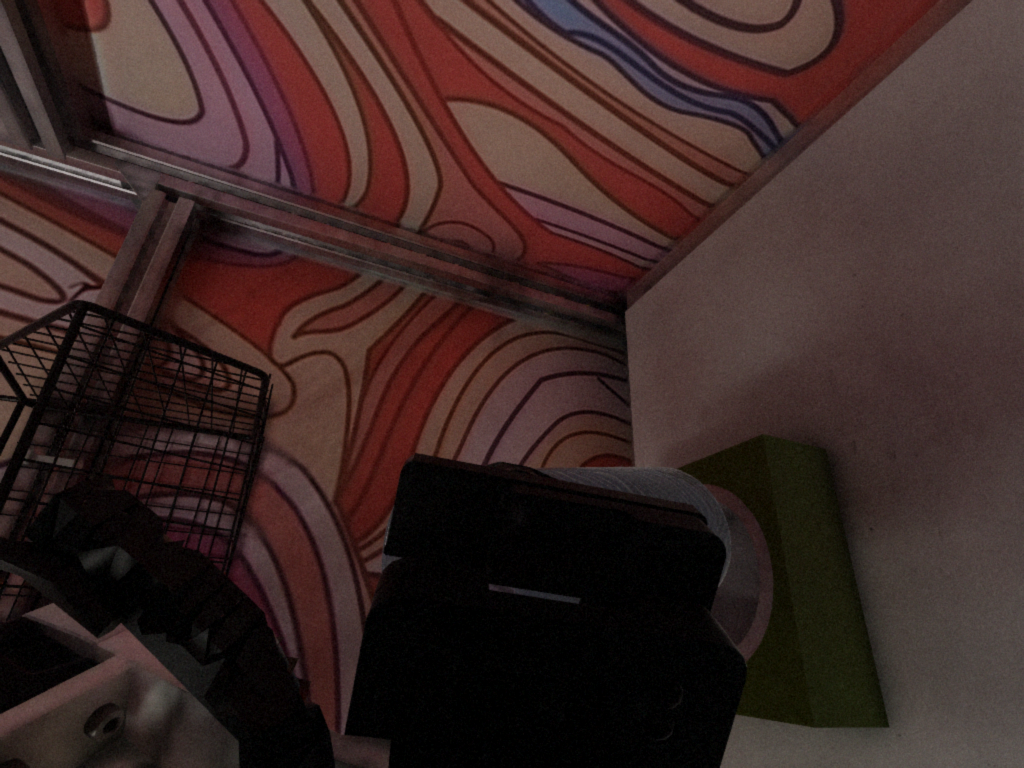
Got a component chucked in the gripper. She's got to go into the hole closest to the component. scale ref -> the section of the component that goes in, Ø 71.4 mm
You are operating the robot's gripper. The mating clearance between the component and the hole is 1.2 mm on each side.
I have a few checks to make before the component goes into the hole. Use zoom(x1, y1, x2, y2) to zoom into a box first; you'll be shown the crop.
zoom(410, 360, 800, 750)
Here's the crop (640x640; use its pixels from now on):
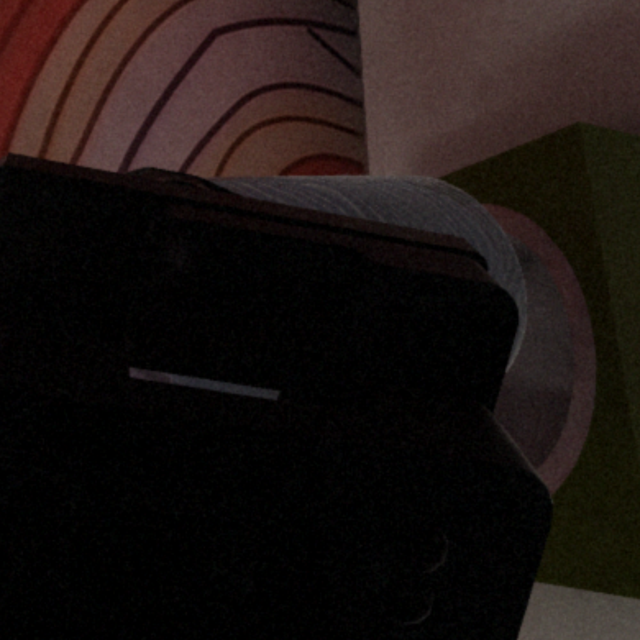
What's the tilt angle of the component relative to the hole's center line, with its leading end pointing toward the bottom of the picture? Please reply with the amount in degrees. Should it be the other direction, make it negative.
-13
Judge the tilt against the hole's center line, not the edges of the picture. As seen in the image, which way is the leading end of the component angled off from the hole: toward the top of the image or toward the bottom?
top
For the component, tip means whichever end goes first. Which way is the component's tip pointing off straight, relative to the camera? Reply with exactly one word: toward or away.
away
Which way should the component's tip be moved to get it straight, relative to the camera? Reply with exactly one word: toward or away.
toward
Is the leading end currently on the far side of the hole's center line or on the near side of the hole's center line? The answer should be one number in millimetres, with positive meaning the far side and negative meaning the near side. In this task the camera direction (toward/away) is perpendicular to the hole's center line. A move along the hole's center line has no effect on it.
+8
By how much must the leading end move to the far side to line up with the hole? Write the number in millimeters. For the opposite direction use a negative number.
-8
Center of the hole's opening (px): (477, 350)
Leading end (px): (423, 284)
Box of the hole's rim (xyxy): [401, 226, 574, 486]
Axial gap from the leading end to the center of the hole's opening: 14 mm
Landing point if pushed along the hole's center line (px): (460, 289)
